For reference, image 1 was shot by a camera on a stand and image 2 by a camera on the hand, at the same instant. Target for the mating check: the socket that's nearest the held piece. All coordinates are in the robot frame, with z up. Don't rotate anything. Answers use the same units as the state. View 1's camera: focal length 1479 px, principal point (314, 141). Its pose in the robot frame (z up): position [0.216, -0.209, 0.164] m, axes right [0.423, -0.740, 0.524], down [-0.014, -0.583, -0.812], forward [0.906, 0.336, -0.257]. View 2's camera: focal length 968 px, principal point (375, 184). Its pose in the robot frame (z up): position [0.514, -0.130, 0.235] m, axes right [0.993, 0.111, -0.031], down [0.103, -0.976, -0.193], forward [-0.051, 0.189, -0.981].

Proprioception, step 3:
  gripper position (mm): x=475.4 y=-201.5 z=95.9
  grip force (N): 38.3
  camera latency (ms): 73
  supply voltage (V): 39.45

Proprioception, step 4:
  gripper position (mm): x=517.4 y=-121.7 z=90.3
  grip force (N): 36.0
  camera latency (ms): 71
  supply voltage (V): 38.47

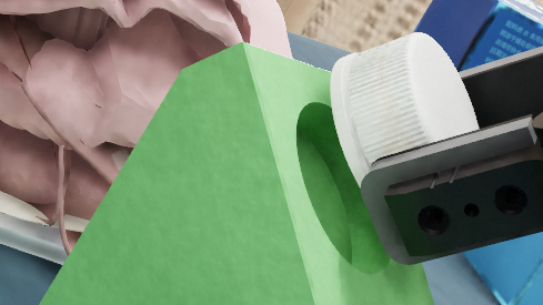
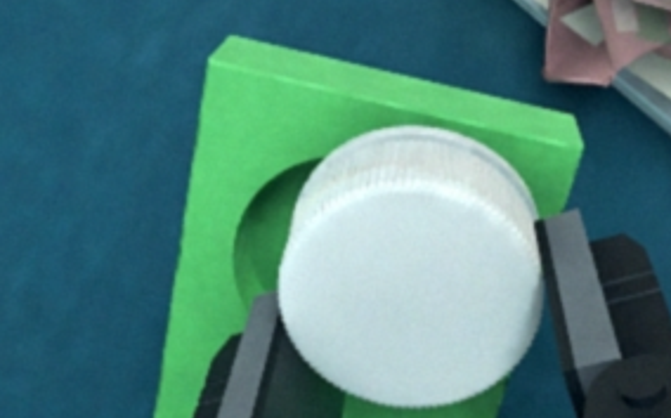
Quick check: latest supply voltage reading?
38.47 V

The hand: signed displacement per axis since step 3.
x=42.0 y=79.8 z=-5.6

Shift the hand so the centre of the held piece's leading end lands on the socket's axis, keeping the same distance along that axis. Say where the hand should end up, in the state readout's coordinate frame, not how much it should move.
x=507.6 y=-129.1 z=85.4
